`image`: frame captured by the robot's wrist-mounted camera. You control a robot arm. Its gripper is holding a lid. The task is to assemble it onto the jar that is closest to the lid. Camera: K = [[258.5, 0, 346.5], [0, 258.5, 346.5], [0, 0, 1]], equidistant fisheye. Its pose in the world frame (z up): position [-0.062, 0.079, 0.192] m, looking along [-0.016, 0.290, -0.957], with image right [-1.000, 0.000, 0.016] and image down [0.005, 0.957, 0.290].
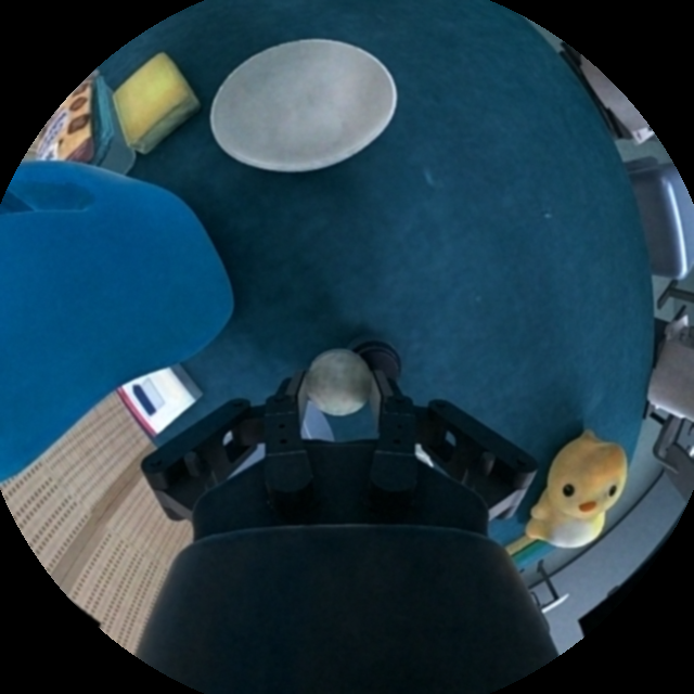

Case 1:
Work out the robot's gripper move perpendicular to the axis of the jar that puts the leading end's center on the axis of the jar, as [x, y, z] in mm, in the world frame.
[-23.8, -0.1, 0.0]
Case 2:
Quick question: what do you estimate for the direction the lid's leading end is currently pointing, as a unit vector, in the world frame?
[0.01, 0.15, -0.99]
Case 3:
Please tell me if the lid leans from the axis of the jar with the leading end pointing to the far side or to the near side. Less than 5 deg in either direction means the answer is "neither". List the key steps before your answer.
Leading end at x=339, y=380
10 mm back along its center line: x=339, y=384
If it were straight, that would be at x=338, y=386
The difference has a component of 2.2 px to the near side
At about 1.52 px/mm, that's 2.2 / 1.52 = 1.4 mm
Its tail end leans asin(1.4 / 10) = 8° that way, so its leading end points to the far side
So: far side
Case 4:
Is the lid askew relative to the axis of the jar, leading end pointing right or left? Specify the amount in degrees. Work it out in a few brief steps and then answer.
Leading end at x=339, y=380
10 mm back along its center line: x=339, y=384
If it were straight, that would be at x=338, y=386
The difference has a component of 0.6 px right
At about 1.68 px/mm, that's 0.6 / 1.68 = 0.4 mm
Its tail end leans asin(0.4 / 10) = 2° that way, so its leading end points left
So: left, 2 deg
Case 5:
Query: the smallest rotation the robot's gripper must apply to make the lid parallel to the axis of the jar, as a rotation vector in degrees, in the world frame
[-8, 1, 0]
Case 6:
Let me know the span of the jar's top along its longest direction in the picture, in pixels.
52 px
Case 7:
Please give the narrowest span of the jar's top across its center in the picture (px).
47 px
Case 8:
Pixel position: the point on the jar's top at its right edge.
x=400, y=370
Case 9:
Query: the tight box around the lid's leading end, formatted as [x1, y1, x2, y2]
[307, 348, 370, 409]
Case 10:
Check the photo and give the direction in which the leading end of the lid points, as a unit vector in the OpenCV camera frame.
[-0.03, -0.15, 0.99]
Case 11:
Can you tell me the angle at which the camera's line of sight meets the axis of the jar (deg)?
24 deg
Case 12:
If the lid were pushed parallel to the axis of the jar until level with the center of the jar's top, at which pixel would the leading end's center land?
x=339, y=375
